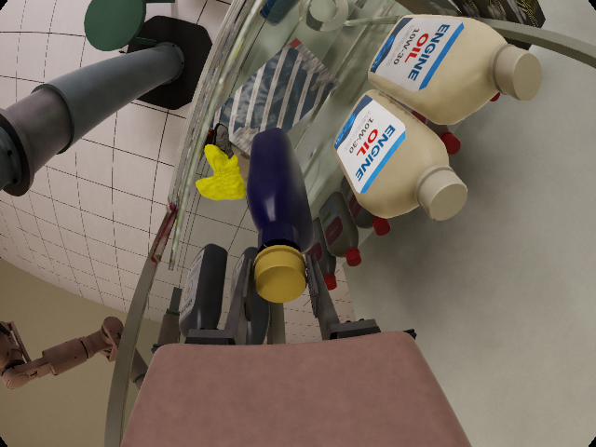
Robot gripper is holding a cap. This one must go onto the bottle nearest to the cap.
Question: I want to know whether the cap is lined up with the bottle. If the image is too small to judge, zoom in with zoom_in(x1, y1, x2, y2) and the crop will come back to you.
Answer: zoom_in(230, 210, 330, 310)
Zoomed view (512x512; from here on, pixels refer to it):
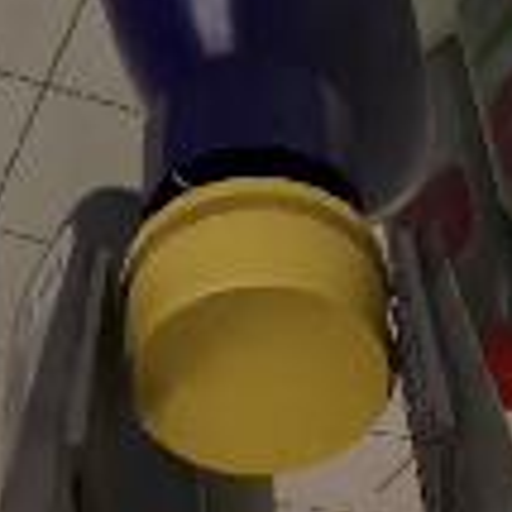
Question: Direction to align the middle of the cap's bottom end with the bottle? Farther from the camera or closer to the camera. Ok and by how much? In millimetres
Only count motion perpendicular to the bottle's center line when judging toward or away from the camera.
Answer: closer, 0.2 mm
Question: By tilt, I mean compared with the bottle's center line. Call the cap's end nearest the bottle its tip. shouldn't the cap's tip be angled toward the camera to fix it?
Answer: yes
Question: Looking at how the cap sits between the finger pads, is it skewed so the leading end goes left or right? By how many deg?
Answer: 0°
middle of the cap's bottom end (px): (255,289)
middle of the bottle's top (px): (253,222)
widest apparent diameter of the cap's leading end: 268 px
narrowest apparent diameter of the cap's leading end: 211 px
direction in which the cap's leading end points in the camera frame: [-0.09, -0.47, 0.88]
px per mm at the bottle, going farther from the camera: 3.7
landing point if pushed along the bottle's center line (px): (251,223)
